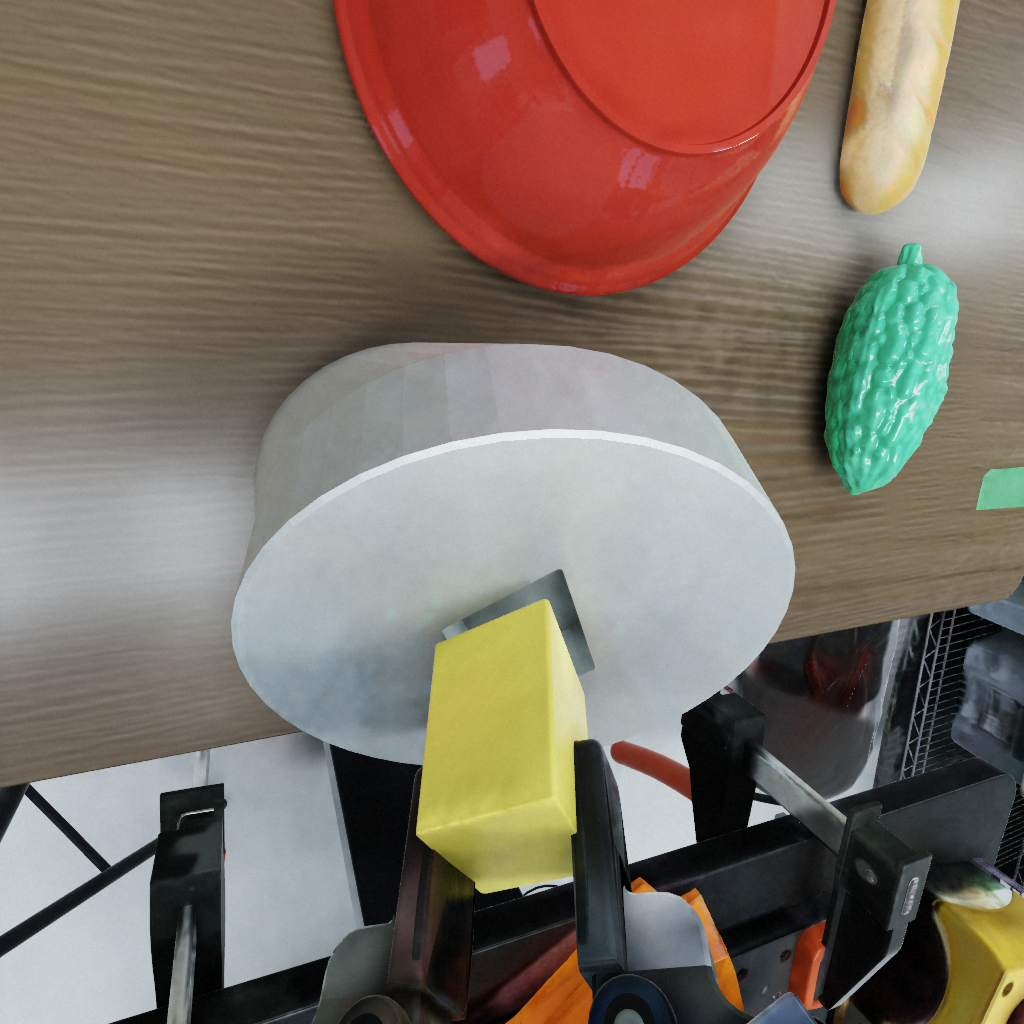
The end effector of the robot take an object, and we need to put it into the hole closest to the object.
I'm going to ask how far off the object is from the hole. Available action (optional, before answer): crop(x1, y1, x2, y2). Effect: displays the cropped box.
crop(260, 470, 780, 990)
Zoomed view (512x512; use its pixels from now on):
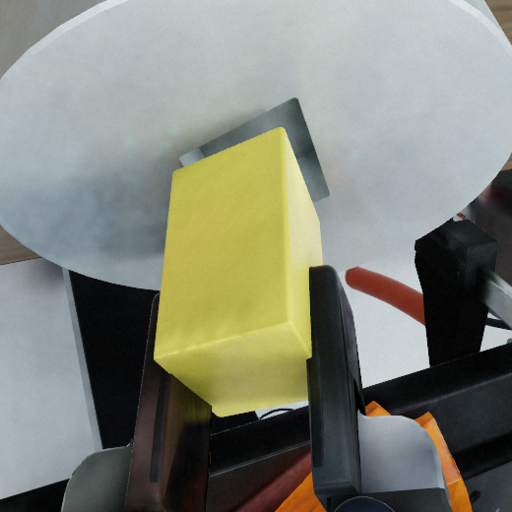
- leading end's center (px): (249, 196)
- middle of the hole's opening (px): (259, 177)
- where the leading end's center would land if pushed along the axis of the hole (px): (247, 179)
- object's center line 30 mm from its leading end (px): (251, 334)
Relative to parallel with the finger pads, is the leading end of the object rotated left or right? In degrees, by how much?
right, 1°
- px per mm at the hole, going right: 4.3
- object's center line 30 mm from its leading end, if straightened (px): (268, 332)
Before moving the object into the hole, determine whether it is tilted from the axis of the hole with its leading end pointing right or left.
right
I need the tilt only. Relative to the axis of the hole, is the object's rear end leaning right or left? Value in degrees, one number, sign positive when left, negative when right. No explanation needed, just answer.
6
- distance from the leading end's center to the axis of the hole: 2.8 mm
